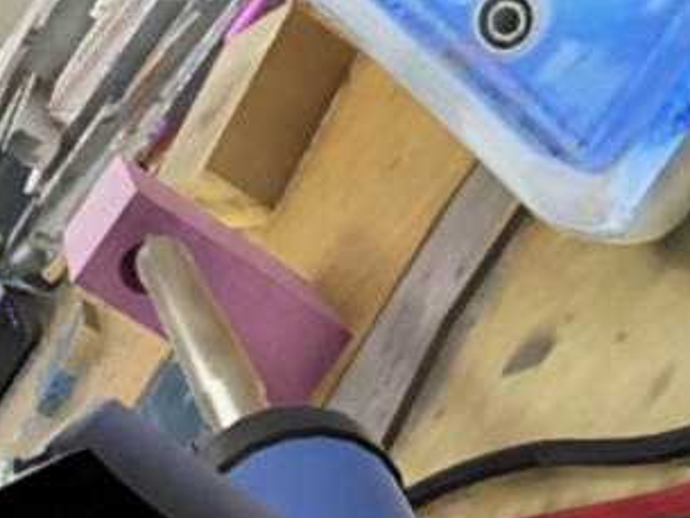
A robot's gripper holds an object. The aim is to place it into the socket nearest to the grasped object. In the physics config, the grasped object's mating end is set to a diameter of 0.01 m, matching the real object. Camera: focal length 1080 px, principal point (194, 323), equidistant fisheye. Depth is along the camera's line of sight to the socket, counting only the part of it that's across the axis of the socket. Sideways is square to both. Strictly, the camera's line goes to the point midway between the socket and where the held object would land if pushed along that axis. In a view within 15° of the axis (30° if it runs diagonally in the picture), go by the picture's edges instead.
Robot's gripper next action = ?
Tilt the object's rear end 4° toward the viewer, pivoting on its leading end. Move the object 3.2 mm to the left and 7.2 mm away from the viewer. Then guide it straight in.
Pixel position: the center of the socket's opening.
(146, 268)
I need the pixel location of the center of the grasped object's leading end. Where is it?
(148, 234)
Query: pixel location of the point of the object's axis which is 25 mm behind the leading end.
(170, 277)
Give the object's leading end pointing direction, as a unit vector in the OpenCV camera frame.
[-0.19, -0.38, 0.90]
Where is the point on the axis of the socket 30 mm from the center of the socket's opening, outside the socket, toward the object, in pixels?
(165, 316)
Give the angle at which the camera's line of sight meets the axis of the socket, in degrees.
18
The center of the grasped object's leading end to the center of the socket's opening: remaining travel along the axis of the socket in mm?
2.5 mm
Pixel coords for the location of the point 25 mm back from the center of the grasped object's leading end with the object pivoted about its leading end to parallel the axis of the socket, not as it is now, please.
(165, 270)
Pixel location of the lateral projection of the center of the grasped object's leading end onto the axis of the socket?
(147, 271)
